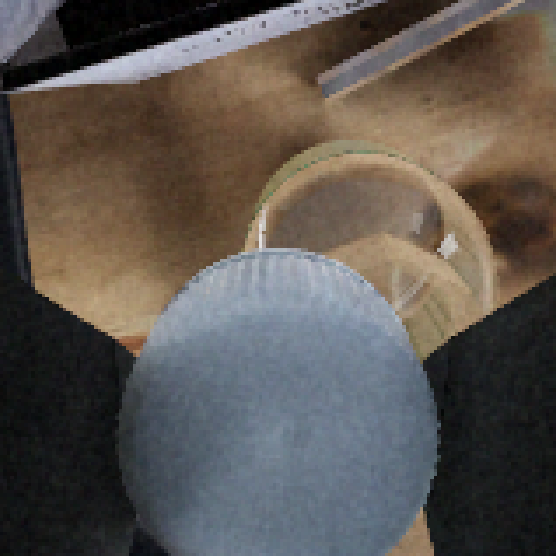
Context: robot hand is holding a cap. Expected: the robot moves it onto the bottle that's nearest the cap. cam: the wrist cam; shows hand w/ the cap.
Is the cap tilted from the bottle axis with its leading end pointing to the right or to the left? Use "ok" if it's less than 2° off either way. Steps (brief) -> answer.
Leading end at (277, 379)
20 mm back along its center line: (277, 440)
If it were straight, that would be at (276, 445)
The difference has a component of 2.5 px to the right
At about 10.2 px/mm, that's 2.5 / 10.2 = 0.2 mm
Its back end leans asin(0.2 / 20) = 1° that way, so its leading end points to the left
Answer: ok
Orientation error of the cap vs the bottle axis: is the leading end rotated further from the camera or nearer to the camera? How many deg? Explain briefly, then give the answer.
Leading end at (277, 379)
20 mm back along its center line: (277, 440)
If it were straight, that would be at (276, 445)
The difference has a component of 4.3 px nearer to the camera
At about 9.58 px/mm, that's 4.3 / 9.58 = 0.4 mm
Its back end leans asin(0.4 / 20) = 1° that way, so its leading end points further from the camera
Answer: Further, 1°
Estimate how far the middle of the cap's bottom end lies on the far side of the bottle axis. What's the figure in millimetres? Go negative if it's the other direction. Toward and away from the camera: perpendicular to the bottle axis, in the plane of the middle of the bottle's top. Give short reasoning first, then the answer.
Leading end at (277, 379), bottle at (390, 359)
Gap along the axis ≈ 10.0 mm
Pushed straight on, it lands at (278, 355)
Its miss has a component of 23.0 px nearer to the camera
Scale that way ≈ 7.39 px/mm
Offset = 23.0 / 7.39 = 3.1 mm
Answer: -3.1
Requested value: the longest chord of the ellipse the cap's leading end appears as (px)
267 px
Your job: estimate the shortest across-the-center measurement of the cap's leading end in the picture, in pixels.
255 px
